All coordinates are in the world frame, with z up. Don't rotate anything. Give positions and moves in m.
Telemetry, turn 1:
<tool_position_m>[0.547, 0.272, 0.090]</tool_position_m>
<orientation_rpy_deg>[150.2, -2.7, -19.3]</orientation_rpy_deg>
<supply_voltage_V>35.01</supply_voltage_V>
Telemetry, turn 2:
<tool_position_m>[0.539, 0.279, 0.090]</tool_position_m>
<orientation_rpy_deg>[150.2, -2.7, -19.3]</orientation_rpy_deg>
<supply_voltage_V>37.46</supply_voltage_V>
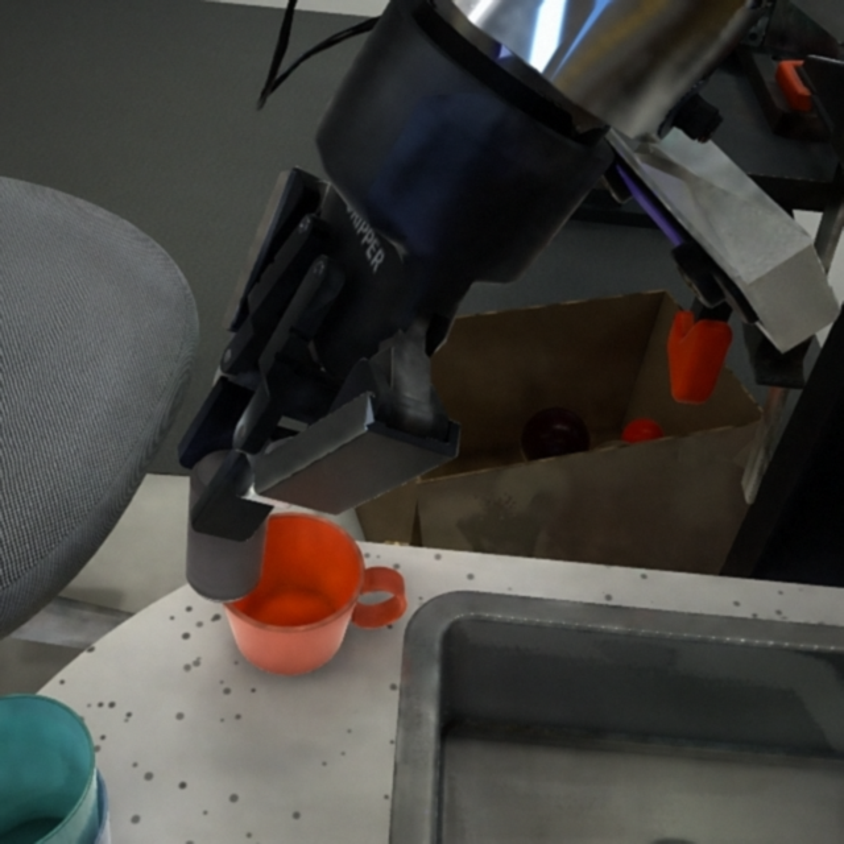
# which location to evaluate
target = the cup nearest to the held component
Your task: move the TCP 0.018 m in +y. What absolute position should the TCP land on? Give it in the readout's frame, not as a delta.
[0.539, 0.297, 0.090]
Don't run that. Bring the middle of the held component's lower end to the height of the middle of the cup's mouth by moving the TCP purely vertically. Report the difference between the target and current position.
[0.000, 0.000, -0.008]
